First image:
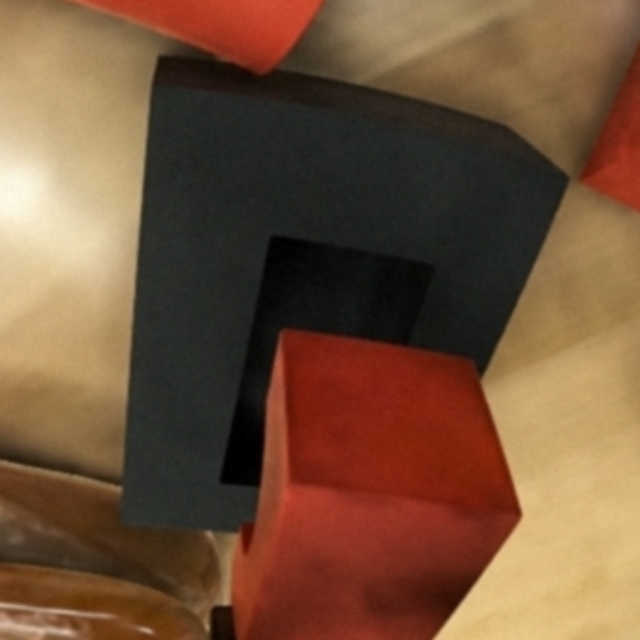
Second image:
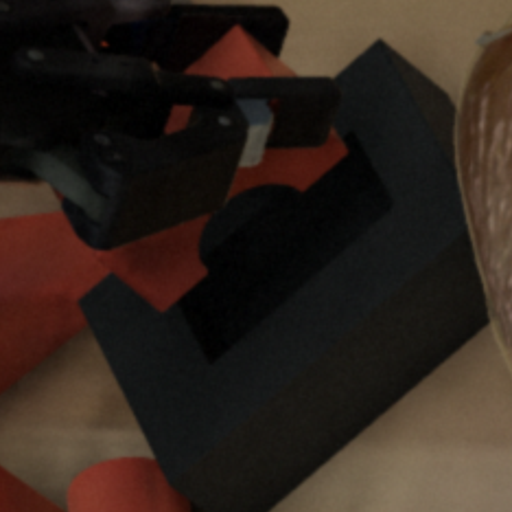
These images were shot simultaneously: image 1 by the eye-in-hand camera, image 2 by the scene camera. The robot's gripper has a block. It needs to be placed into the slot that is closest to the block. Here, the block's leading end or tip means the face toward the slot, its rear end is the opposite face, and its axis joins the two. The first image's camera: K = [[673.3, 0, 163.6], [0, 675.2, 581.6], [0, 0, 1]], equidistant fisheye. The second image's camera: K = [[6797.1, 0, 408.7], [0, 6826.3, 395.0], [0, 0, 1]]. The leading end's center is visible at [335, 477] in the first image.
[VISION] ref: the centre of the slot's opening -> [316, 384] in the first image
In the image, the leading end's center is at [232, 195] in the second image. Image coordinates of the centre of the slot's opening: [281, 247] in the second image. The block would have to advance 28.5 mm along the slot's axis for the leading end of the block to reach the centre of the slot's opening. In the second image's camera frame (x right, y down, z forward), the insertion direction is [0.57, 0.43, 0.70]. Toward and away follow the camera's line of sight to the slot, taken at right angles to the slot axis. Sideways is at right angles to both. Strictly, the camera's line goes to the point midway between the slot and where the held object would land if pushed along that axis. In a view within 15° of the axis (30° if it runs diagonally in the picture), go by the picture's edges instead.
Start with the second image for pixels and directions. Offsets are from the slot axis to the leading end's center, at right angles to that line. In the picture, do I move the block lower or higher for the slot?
Move it lower in the picture.
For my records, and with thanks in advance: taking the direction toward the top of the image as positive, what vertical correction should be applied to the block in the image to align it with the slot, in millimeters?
-3.2 mm
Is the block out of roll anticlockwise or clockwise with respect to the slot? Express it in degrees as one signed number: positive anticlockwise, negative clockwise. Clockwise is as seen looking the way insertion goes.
+3
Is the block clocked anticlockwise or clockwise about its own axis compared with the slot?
anticlockwise
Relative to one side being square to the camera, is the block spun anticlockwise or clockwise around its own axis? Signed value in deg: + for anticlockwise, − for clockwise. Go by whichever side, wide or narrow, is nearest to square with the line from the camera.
-12
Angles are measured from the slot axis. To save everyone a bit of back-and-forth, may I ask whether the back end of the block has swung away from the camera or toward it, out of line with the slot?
Toward
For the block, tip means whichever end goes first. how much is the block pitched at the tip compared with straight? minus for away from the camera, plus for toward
-4°
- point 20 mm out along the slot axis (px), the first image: [328, 439]
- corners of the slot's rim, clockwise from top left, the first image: [270, 234], [436, 265], [346, 496], [218, 483]
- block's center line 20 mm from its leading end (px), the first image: [341, 551]
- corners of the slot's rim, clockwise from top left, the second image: [169, 287], [352, 129], [395, 205], [209, 366]
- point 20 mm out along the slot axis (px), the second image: [242, 217]
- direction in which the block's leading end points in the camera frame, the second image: [0.51, 0.43, 0.75]
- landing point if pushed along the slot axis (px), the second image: [287, 238]
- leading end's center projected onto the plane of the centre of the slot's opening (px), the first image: [318, 395]
